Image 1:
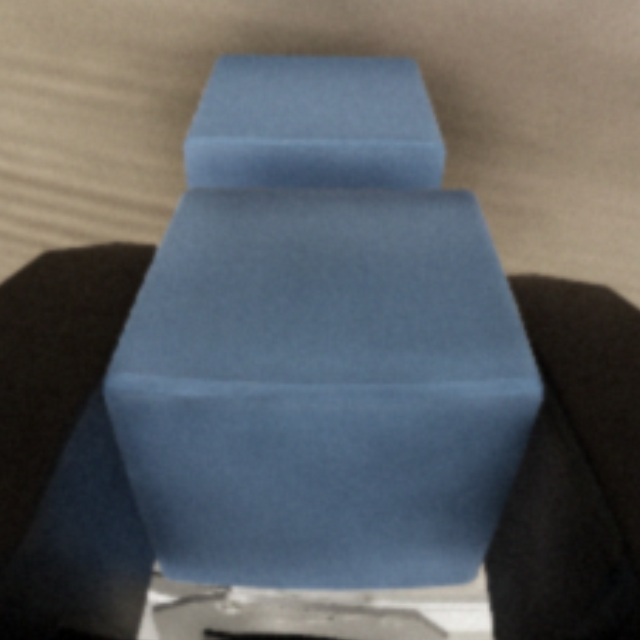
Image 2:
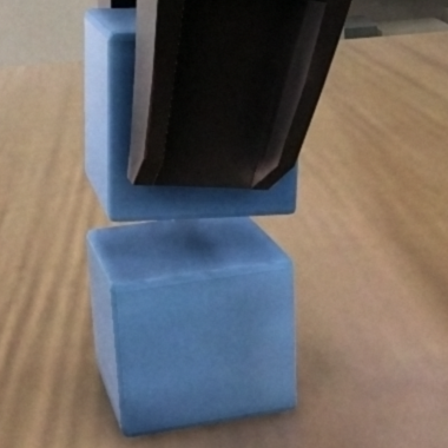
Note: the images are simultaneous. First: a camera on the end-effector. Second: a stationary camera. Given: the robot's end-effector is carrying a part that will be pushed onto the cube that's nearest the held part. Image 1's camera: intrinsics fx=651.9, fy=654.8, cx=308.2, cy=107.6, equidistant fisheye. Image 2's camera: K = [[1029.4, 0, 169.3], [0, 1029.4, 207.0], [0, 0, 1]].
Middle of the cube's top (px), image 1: (311, 250)
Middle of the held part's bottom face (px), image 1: (327, 301)
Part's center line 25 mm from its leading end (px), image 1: (325, 493)
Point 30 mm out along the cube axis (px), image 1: (297, 469)
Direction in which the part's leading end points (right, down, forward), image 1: [0.03, -0.38, 0.93]
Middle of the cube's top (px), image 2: (183, 241)
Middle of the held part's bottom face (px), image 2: (183, 192)
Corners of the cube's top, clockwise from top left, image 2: (84, 227), (244, 205), (295, 257), (108, 284)
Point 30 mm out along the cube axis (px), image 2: (169, 59)
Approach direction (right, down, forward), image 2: [0.08, 0.95, 0.29]
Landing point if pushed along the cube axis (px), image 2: (187, 245)
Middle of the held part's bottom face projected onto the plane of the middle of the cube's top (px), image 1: (329, 248)
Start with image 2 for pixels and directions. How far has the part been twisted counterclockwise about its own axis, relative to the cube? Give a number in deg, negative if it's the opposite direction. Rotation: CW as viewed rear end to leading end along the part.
0.6
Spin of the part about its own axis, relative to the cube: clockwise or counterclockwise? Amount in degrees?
Counterclockwise, 0.6°
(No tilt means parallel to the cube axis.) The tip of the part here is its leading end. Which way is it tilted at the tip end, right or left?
left
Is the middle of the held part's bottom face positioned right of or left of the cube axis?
Right
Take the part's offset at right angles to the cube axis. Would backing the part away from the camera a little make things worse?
No
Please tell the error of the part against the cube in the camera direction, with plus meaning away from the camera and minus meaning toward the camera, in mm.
-2 mm
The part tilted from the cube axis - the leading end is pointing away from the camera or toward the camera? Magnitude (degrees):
Toward, 0.4°
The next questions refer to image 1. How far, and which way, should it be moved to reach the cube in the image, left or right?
2 mm left
